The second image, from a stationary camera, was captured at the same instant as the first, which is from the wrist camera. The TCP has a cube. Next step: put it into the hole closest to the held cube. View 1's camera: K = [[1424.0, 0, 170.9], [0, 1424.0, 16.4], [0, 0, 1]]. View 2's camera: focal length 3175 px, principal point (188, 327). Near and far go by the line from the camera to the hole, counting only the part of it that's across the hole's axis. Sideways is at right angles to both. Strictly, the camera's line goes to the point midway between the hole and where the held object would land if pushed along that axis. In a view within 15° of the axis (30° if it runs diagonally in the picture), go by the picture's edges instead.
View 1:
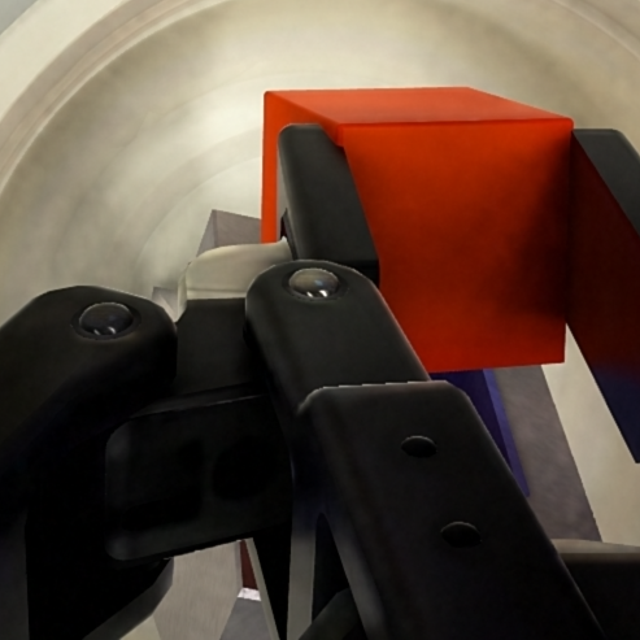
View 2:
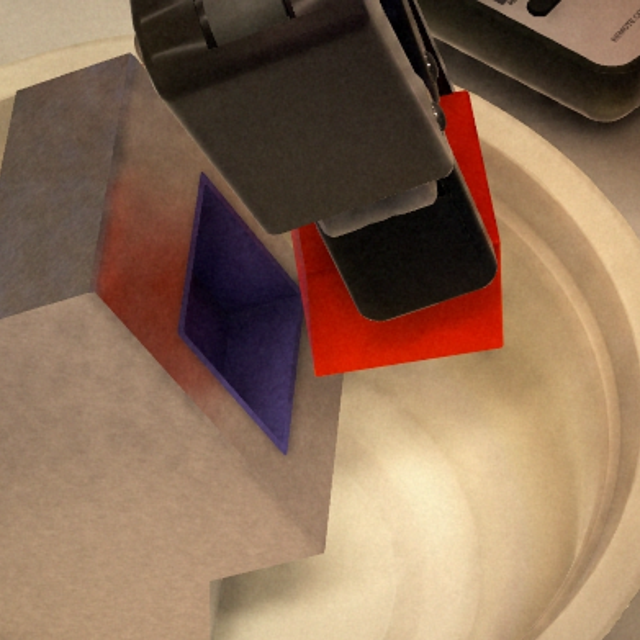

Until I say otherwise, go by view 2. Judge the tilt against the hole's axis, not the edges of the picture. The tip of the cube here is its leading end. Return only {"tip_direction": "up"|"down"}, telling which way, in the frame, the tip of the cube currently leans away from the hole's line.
{"tip_direction": "up"}
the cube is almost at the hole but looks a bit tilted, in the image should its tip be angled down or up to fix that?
its tip should be angled down.
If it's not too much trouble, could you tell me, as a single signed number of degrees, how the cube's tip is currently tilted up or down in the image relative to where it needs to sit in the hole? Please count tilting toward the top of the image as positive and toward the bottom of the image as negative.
+8°
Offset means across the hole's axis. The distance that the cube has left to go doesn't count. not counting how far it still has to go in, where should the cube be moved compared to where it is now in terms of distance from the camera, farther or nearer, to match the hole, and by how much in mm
farther, 2.4 mm
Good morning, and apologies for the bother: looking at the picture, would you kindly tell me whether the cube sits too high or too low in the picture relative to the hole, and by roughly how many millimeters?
Too high, by 7.3 mm
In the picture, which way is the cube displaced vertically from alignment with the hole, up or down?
Up
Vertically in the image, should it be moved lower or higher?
Lower
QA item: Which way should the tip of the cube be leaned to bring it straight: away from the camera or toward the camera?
The tip should be leaned 27° away from the camera.
